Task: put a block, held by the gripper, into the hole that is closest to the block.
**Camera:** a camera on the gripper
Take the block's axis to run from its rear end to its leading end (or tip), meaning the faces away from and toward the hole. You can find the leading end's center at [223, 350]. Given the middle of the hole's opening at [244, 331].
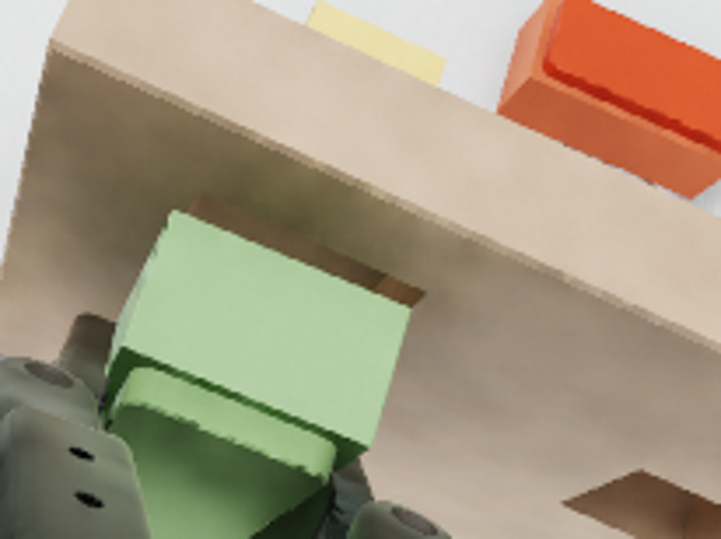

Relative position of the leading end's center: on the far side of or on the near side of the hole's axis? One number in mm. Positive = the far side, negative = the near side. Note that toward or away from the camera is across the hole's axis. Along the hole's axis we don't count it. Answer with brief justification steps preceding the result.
Leading end at [223, 350], hole at [244, 331]
Gap along the axis ≈ 8.8 mm
Pushed straight in, it lands at [242, 300]
Its miss has a component of 28.4 px to the near side
Scale that way ≈ 2.95 px/mm
Offset = 28.4 / 2.95 = 9.6 mm
Answer: -9.6

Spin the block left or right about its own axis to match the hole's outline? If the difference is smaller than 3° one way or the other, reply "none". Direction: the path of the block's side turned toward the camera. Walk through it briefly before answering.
Across its leading end, its midline runs from [122, 309] to [321, 390]
Matched to the hole, that would run from [122, 309] to [322, 390]
So it's rolled about 0°
Answer: none

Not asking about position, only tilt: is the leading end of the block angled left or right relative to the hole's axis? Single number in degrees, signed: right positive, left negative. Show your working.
Leading end at [223, 350]
20 mm back along its center line: [180, 473]
If it were straight, that would be at [176, 471]
The difference has a component of 4.6 px right
At about 7.14 px/mm, that's 4.6 / 7.14 = 0.6 mm
Its rear end leans asin(0.6 / 20) = 2° that way, so its leading end points left
Answer: -2

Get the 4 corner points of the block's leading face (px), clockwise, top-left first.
[173, 208], [412, 308], [257, 448], [87, 380]

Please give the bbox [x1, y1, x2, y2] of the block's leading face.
[87, 208, 412, 448]

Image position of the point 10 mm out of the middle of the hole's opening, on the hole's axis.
[223, 386]

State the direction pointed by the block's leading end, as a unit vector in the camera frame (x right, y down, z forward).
[0.32, -0.88, 0.35]
